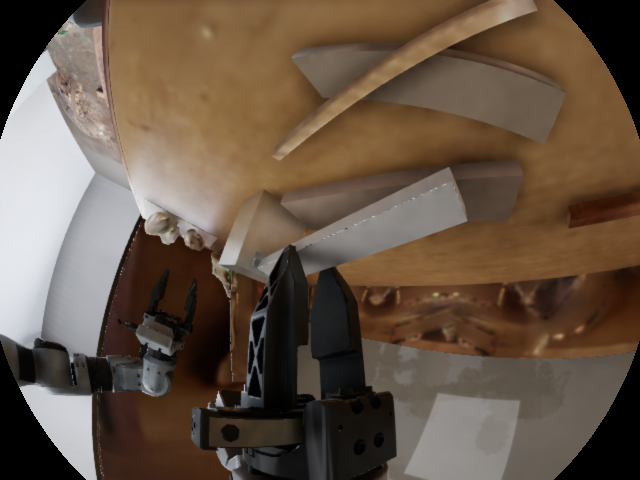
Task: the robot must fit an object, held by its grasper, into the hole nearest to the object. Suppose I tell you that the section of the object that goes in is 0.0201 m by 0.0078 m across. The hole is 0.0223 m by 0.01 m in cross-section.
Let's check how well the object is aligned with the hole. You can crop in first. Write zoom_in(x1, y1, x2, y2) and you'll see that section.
zoom_in(220, 200, 370, 350)
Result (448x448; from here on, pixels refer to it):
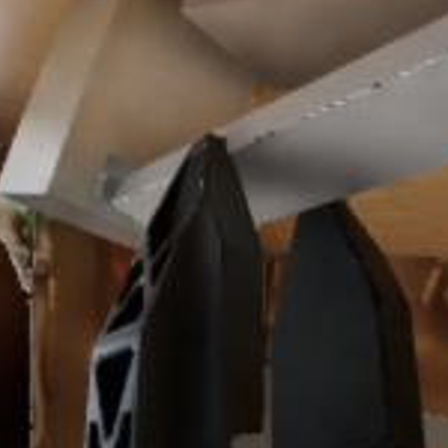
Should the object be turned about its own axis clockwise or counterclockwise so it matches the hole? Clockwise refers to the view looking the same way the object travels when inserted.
Counterclockwise
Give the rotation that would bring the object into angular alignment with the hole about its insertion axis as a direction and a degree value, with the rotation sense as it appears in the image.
anticlockwise 11.3 deg
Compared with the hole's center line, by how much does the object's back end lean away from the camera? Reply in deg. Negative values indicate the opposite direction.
-2.9
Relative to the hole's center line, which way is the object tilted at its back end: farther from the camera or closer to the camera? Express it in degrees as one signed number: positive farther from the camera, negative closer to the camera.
-2.9
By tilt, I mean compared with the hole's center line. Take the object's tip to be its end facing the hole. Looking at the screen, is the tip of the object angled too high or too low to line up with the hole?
Too low
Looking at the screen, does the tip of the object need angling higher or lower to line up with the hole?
Higher
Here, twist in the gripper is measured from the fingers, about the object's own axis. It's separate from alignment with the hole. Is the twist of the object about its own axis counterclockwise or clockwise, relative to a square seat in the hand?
Clockwise
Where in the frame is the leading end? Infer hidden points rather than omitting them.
[151, 213]
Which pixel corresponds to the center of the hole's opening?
[140, 190]
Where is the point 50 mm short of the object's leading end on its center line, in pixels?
[283, 163]
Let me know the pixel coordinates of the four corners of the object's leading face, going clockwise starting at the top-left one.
[124, 176], [190, 220], [179, 248], [110, 204]
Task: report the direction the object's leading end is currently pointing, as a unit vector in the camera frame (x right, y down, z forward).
[-0.63, 0.28, 0.72]
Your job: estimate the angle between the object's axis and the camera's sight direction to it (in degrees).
29.6°
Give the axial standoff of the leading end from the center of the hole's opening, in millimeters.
2 mm
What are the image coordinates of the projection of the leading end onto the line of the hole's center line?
[144, 190]
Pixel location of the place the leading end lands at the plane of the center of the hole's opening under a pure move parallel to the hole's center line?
[147, 212]
